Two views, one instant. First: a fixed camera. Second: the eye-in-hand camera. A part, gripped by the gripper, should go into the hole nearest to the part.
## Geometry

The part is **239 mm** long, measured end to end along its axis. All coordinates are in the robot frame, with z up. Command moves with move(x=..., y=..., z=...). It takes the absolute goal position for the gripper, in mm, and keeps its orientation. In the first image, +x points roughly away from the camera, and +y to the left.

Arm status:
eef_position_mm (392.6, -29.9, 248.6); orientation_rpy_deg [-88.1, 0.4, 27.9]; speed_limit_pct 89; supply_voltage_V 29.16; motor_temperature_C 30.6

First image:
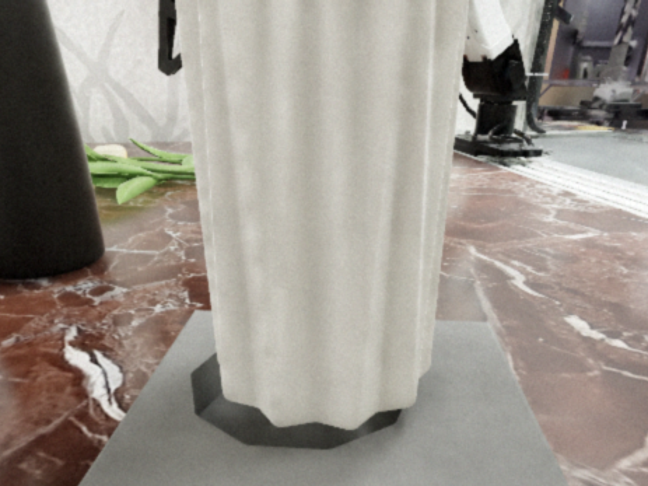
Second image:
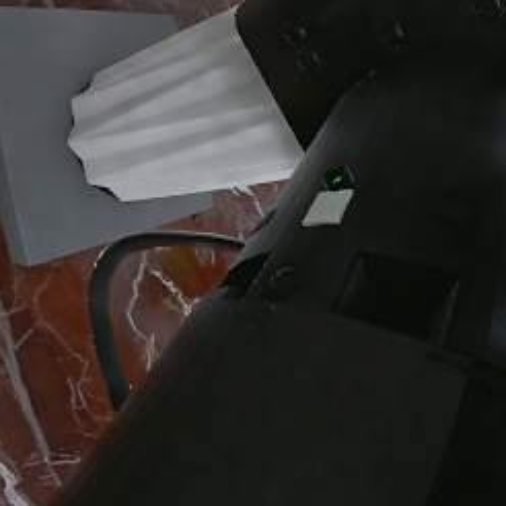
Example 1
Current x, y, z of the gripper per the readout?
(392.6, -29.9, 248.6)
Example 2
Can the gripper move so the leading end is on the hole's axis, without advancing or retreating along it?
move(x=392.2, y=-21.2, z=248.6)
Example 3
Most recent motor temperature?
30.6 C
